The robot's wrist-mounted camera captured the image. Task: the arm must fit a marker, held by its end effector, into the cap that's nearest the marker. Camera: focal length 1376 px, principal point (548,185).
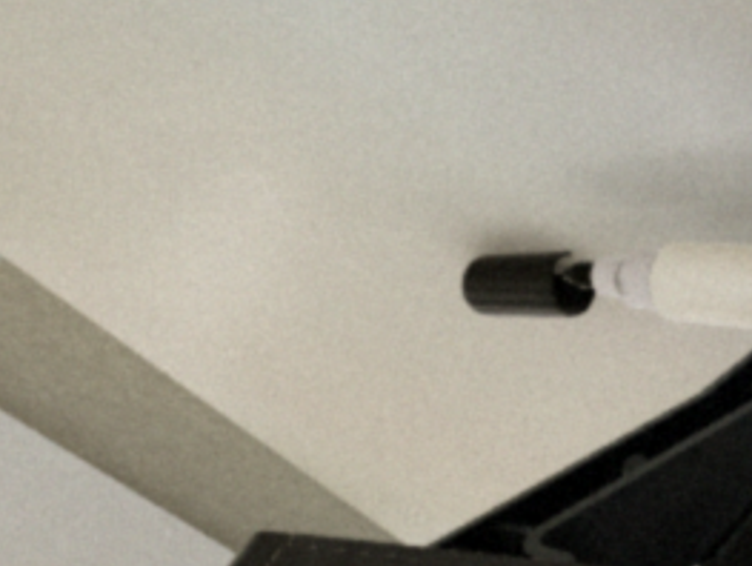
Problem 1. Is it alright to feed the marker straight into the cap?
Not yet. Tilt the marker's tail end 4° up in the image and 3° toward the camera, pivoting on its leading end. Move the marker 1.7 mm down in the image and 12.0 mm away from the camera. Then guide it straight in.
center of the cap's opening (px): (574,283)
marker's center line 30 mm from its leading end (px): (731,285)
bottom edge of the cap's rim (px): (575,311)
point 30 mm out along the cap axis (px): (721,280)
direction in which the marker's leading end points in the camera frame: [-0.73, -0.01, 0.68]
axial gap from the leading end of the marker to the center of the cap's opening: 10.2 mm
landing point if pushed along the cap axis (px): (519,274)
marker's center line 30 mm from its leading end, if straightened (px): (724,268)
